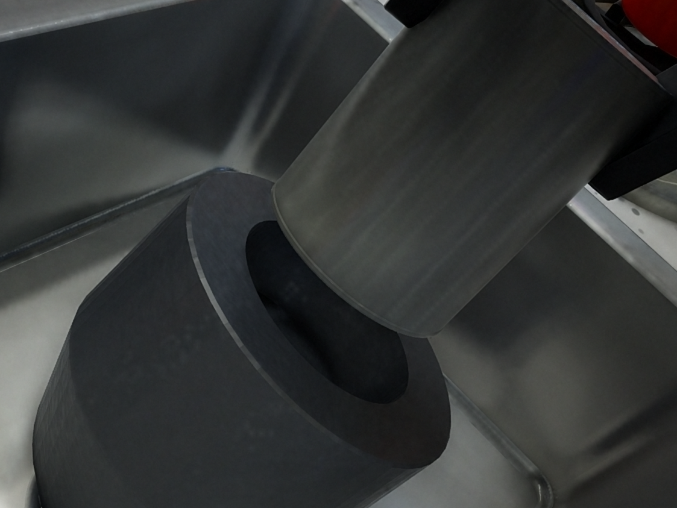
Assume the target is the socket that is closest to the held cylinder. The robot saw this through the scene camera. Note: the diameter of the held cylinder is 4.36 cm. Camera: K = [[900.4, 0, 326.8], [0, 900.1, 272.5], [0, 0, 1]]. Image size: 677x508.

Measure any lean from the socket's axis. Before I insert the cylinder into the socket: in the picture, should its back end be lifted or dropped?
Dropped
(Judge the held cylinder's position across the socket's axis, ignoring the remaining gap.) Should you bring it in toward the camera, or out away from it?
Out away from it
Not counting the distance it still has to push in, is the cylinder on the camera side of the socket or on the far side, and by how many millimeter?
On the camera side, 2.4 mm.
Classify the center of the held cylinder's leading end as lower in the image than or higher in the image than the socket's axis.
higher
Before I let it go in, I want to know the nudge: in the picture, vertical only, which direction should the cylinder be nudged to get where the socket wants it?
Down
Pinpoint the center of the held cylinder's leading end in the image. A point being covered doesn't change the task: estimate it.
[359, 255]
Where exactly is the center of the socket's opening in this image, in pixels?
[330, 308]
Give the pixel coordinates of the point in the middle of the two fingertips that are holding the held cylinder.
[507, 81]
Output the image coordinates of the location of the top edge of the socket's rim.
[258, 223]
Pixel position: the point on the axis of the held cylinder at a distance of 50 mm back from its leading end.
[537, 57]
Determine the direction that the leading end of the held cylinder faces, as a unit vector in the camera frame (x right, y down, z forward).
[-0.61, 0.69, 0.39]
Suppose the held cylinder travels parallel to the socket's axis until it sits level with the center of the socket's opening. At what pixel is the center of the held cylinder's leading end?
[313, 295]
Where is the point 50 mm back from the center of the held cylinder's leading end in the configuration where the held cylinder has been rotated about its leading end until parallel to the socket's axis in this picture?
[560, 81]
